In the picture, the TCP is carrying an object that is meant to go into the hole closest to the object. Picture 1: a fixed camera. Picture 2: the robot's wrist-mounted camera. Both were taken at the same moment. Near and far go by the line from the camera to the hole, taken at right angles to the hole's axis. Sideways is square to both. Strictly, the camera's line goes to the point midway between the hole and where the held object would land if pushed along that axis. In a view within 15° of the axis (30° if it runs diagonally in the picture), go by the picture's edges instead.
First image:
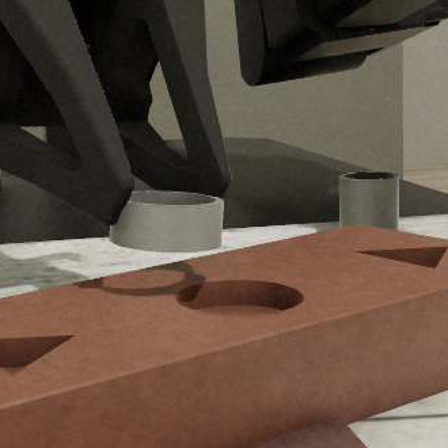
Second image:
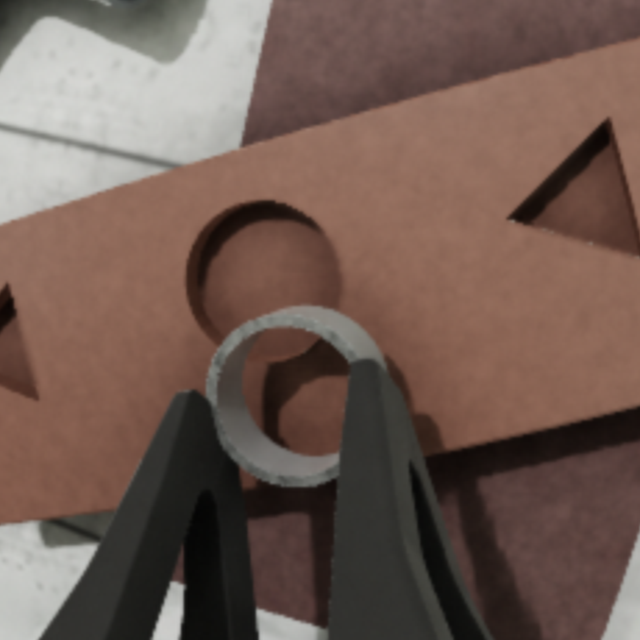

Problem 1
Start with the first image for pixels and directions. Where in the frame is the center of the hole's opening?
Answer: (238, 296)
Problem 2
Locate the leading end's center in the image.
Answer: (164, 241)
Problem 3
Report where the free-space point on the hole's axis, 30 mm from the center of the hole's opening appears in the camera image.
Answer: (234, 170)
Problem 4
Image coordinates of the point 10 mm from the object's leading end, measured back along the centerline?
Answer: (166, 202)
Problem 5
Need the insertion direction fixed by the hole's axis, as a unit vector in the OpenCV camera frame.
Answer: [0.07, 0.99, 0.15]
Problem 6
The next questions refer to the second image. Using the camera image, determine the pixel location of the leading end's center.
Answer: (309, 387)
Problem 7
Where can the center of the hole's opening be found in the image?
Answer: (261, 282)
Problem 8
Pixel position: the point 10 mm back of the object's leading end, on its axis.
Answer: (289, 401)
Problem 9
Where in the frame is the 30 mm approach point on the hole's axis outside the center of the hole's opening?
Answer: (204, 301)
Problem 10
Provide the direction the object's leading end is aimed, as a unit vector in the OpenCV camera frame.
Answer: [0.31, -0.06, 0.95]
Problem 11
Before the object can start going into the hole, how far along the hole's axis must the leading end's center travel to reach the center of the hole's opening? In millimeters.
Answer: 11.2 mm
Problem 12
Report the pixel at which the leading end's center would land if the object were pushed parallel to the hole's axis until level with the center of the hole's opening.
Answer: (323, 374)
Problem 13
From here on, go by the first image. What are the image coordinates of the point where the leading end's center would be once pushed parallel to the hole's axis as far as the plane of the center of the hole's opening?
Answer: (166, 285)
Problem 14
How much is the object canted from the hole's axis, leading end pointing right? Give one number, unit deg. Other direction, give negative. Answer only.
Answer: -5
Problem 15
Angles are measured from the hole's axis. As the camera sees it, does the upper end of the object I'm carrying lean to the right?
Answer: Yes
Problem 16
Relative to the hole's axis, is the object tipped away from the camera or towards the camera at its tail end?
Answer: away
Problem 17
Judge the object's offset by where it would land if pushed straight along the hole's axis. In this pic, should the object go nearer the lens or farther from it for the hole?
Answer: Nearer
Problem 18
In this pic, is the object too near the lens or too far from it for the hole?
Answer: Too far
